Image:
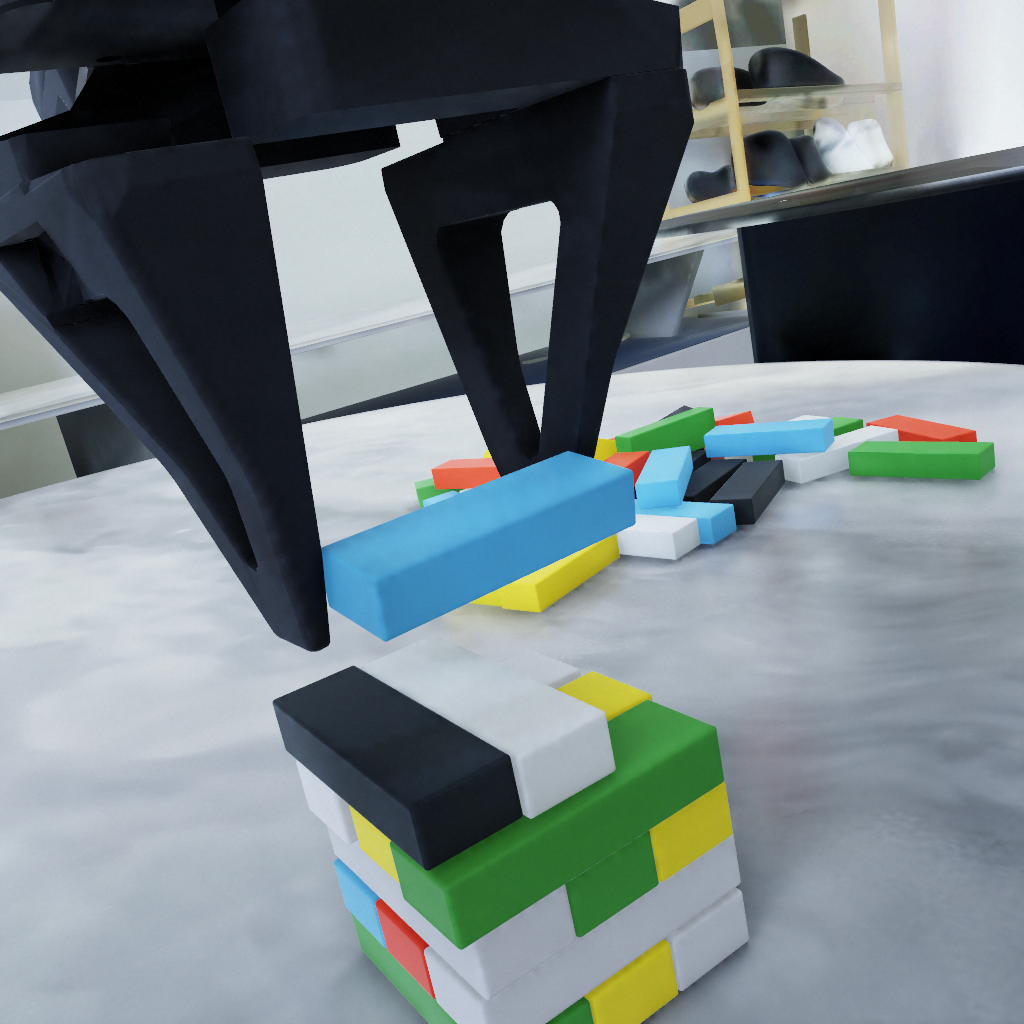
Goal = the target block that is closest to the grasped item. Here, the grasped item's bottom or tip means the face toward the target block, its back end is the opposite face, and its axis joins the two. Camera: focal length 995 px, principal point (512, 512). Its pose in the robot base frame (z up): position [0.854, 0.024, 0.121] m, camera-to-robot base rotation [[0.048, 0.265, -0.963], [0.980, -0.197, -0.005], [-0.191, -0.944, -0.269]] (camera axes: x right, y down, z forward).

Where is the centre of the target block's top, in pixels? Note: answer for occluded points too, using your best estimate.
(579, 703)
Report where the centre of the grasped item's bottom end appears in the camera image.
(490, 564)
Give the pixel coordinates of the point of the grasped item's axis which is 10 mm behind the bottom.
(483, 507)
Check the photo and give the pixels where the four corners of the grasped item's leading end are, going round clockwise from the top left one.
(327, 607), (572, 502), (637, 525), (385, 644)
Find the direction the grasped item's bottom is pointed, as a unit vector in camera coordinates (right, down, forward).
[0.10, 0.91, 0.39]
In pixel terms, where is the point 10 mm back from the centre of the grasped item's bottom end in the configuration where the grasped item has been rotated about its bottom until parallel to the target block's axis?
(478, 505)
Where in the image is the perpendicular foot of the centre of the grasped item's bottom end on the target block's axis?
(548, 547)
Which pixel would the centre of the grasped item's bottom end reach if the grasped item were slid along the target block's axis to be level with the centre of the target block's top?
(523, 722)
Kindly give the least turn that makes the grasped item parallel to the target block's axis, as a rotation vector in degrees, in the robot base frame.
[5, -8, 0]
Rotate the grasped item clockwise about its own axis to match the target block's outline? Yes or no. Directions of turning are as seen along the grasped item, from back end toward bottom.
Yes
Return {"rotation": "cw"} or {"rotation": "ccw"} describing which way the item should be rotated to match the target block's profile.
{"rotation": "cw"}
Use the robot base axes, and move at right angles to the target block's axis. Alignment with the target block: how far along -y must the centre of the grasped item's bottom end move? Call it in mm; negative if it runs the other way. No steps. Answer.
-9.8
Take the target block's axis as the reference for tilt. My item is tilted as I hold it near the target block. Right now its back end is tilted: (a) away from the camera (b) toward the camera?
b
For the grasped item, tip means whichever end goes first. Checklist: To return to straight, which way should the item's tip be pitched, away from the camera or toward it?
The tip should be pitched 8° toward the camera.
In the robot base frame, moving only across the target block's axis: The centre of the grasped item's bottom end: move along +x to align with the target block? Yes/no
No
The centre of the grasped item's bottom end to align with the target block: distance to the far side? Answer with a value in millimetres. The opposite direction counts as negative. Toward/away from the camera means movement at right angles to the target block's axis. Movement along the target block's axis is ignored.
2.8
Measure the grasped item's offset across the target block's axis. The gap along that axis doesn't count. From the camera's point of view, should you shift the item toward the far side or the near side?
The far side
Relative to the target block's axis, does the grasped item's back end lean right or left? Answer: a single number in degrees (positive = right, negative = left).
5
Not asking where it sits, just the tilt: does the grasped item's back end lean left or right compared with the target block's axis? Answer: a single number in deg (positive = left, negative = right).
-5
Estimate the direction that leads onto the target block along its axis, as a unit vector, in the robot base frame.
[0.00, 0.00, -1.00]
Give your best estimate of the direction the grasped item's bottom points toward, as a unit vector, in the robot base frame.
[-0.13, -0.08, -0.99]
